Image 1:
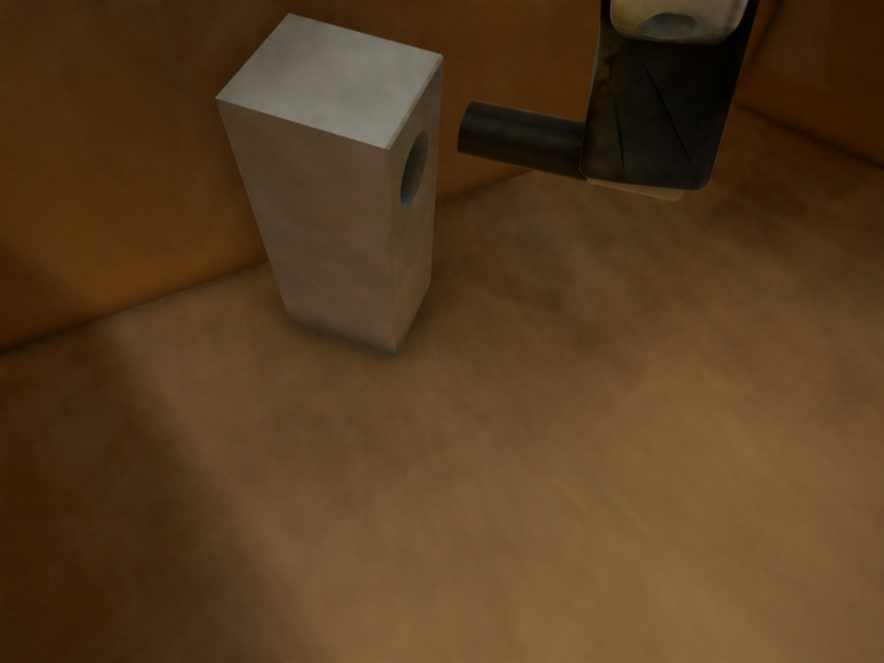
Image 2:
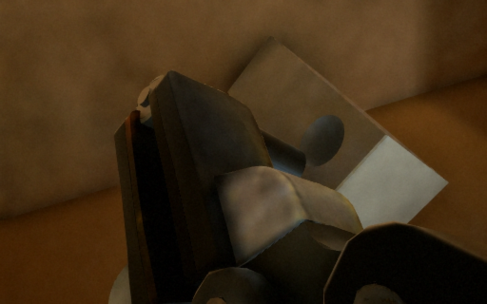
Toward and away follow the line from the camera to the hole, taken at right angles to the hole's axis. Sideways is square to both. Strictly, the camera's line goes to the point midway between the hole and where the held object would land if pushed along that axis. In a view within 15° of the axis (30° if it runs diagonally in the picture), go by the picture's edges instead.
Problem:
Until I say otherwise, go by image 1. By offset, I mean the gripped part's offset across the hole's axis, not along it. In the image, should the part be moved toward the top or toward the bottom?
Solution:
Bottom
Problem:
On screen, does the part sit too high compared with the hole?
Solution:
Yes
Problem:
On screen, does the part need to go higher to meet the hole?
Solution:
No
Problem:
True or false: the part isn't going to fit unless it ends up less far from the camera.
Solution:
True
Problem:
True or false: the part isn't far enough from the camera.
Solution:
False
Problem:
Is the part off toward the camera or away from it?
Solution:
away
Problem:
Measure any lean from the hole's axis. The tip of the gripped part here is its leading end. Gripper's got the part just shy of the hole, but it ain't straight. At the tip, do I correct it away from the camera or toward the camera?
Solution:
Toward
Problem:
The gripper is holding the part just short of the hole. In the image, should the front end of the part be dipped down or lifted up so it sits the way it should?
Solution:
up
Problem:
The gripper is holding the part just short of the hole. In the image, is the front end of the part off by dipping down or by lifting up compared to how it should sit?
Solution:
down
